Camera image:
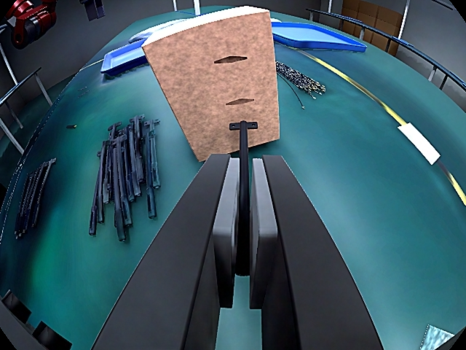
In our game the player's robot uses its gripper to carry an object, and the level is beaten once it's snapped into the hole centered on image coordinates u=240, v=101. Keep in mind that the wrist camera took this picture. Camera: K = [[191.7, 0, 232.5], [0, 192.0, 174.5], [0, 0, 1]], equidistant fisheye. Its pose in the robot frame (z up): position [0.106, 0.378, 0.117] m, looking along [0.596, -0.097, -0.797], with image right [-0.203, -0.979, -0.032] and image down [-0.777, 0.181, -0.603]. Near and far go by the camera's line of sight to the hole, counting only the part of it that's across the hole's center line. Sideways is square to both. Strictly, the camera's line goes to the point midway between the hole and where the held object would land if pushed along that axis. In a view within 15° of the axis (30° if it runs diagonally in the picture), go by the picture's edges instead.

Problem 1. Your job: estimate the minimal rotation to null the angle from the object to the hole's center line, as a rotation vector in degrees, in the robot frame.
[0, -8, 13]
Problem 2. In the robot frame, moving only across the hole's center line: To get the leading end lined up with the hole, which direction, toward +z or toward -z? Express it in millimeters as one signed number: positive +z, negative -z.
10.8
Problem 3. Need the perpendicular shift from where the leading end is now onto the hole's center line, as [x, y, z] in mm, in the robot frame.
[0.0, -0.1, 10.8]
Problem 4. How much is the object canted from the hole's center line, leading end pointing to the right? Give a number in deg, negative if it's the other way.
10
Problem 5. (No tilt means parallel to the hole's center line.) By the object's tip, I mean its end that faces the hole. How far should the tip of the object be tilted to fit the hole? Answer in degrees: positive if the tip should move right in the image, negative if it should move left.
-10°
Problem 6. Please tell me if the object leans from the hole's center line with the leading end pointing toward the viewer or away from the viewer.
away
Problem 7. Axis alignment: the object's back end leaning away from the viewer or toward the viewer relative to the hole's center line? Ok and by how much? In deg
toward, 12°
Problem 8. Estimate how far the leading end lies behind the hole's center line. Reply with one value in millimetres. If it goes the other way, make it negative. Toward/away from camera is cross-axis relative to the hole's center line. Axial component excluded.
10.1
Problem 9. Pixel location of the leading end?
(243, 122)
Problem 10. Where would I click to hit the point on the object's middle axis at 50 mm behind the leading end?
(244, 178)
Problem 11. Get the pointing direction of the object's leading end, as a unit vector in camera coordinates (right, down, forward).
[0.03, -0.71, 0.70]
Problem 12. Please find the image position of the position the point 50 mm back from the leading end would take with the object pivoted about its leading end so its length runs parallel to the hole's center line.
(267, 184)
